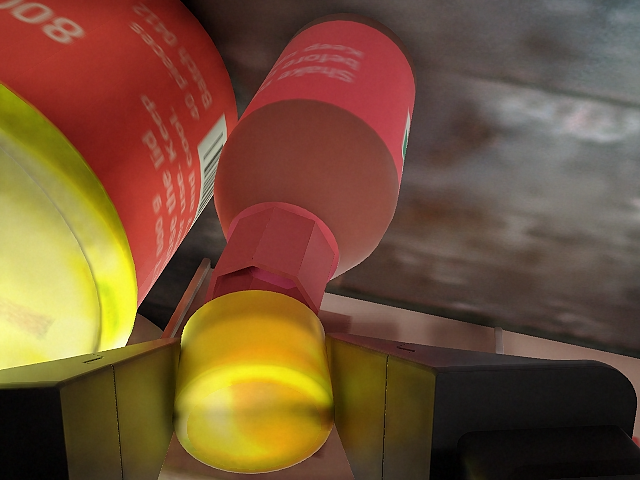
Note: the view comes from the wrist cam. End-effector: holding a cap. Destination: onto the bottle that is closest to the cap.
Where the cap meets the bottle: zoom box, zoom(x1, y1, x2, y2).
zoom(140, 200, 420, 480)
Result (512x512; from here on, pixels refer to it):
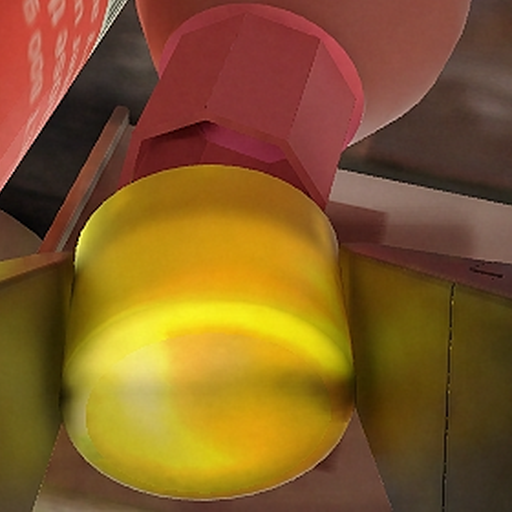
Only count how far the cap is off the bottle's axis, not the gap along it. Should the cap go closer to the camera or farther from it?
Closer
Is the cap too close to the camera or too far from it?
Too far
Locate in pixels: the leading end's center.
(208, 254)
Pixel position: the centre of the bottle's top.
(219, 198)
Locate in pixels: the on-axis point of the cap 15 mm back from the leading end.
(209, 341)
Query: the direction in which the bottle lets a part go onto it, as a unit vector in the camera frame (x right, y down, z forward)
[0.18, -0.57, 0.80]
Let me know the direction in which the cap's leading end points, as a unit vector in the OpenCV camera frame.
[-0.08, -0.58, 0.81]
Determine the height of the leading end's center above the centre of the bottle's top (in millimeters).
5.2
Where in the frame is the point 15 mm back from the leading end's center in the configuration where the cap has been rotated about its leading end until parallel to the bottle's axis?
(176, 340)
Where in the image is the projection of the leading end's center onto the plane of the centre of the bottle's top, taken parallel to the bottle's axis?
(218, 228)
